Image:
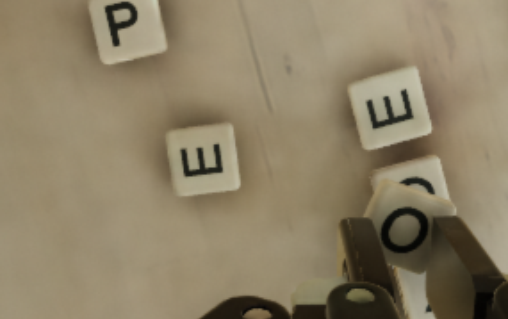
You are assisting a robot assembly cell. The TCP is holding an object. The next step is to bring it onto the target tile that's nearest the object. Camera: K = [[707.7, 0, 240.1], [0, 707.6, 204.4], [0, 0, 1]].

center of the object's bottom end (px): (401, 223)
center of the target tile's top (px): (412, 197)
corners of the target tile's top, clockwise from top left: (369, 172), (438, 153), (456, 221), (387, 239)
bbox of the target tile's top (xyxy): [369, 153, 456, 239]
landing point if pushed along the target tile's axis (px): (391, 208)
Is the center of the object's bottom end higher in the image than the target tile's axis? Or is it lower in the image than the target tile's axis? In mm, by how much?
3.3 mm lower
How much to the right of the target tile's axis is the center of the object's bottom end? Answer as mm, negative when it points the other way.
-5.7
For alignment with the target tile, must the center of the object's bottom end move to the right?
yes
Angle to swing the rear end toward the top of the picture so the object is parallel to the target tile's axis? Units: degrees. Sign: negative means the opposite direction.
14
